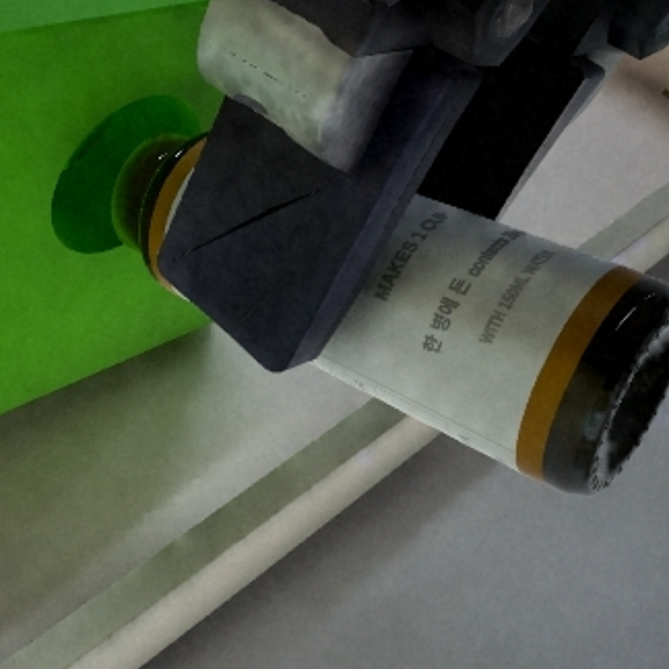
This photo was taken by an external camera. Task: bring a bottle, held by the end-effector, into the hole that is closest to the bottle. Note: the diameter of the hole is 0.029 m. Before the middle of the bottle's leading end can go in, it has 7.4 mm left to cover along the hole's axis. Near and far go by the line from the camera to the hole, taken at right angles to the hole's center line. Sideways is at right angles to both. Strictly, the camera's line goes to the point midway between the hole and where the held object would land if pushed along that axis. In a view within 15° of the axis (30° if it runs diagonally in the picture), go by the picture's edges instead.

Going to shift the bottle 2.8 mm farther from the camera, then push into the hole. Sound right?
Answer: Not yet. Swing the bottle's back end 14 degrees down in the image and 8 degrees farther from the camera, pivoting on its leading end. Then make that move, and slide it straight in.
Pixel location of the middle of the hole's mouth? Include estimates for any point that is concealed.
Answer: [128, 177]
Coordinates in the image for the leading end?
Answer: [156, 192]
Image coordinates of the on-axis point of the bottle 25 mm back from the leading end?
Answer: [290, 249]
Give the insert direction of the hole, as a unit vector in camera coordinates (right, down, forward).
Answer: [-0.61, -0.62, 0.49]
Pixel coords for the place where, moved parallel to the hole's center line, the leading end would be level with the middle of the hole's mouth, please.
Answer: [126, 164]
